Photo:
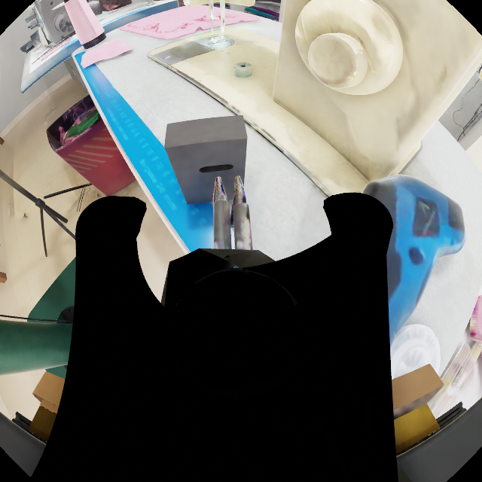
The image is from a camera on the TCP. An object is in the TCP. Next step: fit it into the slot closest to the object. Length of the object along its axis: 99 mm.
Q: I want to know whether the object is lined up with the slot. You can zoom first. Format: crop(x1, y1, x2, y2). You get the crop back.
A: crop(160, 120, 300, 260)
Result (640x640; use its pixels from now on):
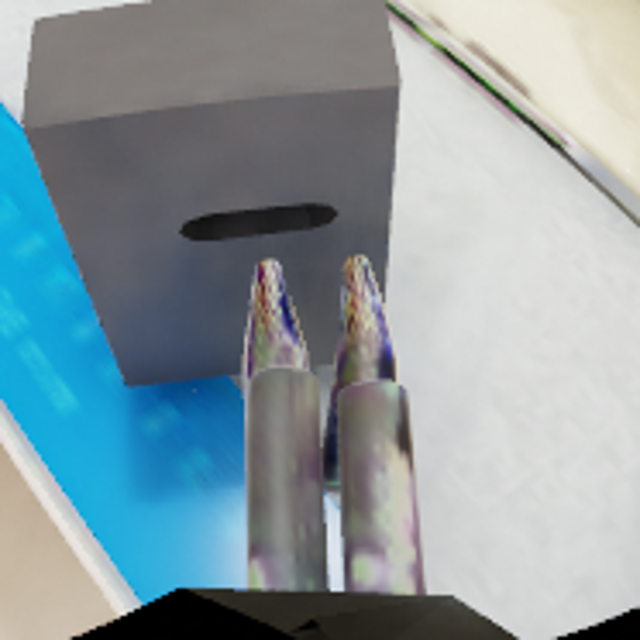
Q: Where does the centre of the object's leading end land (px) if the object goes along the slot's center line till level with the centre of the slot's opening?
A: [307, 217]
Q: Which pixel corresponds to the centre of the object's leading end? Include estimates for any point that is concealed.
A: [312, 258]
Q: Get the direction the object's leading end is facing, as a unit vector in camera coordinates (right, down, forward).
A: [-0.06, -0.94, 0.33]
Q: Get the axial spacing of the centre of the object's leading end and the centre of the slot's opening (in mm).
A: 6
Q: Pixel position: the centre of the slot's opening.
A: [258, 222]
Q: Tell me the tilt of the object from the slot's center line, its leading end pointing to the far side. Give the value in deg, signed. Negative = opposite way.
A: +1.1
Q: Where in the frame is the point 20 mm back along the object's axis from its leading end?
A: [318, 414]
